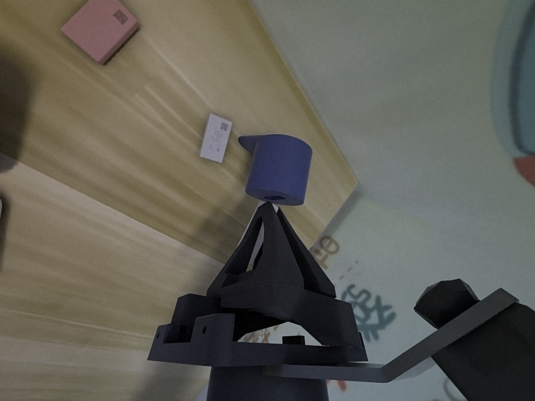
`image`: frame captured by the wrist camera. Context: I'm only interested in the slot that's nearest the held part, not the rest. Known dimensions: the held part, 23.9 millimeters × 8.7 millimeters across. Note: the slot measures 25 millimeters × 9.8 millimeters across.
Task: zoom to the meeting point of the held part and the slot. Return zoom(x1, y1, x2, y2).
zoom(210, 140, 310, 240)
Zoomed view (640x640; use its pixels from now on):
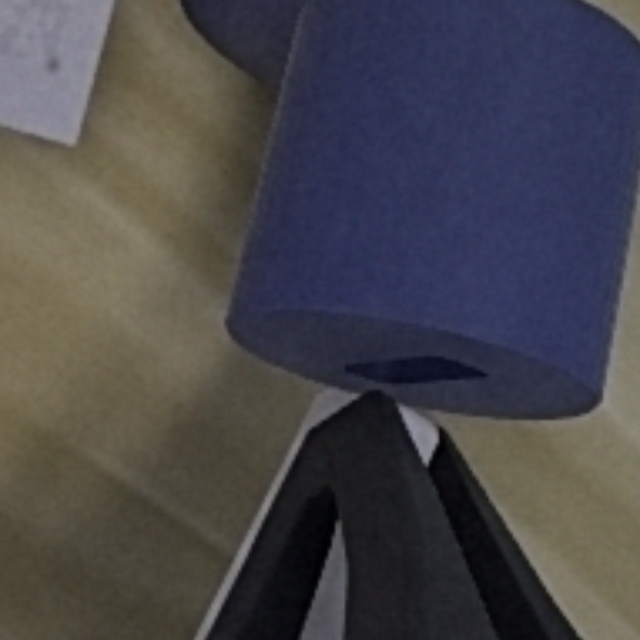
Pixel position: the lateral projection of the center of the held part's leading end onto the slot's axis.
[403, 405]
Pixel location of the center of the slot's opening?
[410, 371]
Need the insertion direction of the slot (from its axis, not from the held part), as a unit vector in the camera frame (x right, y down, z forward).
[0.21, -0.96, 0.19]
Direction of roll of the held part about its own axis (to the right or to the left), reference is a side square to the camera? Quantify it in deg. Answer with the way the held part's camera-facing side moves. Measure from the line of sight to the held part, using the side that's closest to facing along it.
32° right
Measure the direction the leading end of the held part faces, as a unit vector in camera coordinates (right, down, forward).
[0.43, -0.89, 0.15]
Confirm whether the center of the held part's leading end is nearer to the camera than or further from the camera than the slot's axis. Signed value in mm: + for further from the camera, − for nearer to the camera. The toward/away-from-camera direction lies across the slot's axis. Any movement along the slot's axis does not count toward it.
3.6
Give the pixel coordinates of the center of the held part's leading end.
[380, 405]
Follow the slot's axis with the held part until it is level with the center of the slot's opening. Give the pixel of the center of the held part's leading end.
[387, 372]
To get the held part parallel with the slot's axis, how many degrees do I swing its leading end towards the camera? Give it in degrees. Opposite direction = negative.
-2
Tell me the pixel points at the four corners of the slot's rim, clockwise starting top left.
[332, 366], [438, 354], [496, 376], [386, 385]
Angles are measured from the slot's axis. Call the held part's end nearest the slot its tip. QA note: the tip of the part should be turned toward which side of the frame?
Left
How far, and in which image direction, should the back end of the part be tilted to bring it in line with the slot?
14° to the right
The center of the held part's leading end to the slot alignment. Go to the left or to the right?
right
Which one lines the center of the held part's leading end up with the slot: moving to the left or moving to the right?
right
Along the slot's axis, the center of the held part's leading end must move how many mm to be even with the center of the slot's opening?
4.8 mm
